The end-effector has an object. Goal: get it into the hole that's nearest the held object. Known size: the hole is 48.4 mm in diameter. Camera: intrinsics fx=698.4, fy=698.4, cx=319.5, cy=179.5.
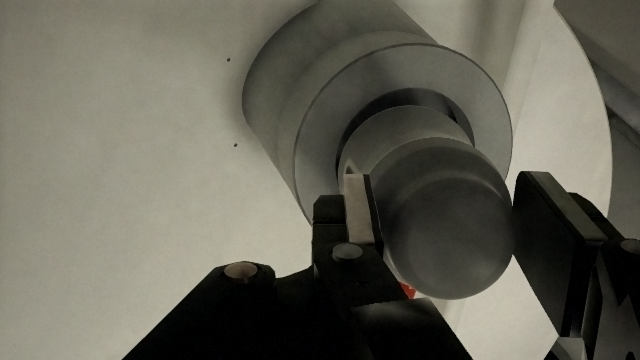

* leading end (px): [407, 174]
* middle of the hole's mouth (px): [406, 160]
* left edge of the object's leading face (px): [337, 176]
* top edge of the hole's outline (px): [409, 87]
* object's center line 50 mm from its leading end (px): [437, 218]
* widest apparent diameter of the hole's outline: 148 px
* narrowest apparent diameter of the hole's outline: 131 px
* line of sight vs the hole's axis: 27°
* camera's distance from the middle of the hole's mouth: 23.1 cm
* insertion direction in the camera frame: [-0.23, -0.33, 0.91]
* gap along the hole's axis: 9.2 mm
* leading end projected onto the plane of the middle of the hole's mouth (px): [397, 165]
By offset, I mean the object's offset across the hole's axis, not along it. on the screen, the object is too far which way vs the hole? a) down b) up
a
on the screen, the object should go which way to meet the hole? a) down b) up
b
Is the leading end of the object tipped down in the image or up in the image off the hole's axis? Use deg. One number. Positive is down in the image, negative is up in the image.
7
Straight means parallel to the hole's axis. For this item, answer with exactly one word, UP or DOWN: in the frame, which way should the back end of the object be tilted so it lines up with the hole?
DOWN
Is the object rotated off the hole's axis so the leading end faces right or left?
right
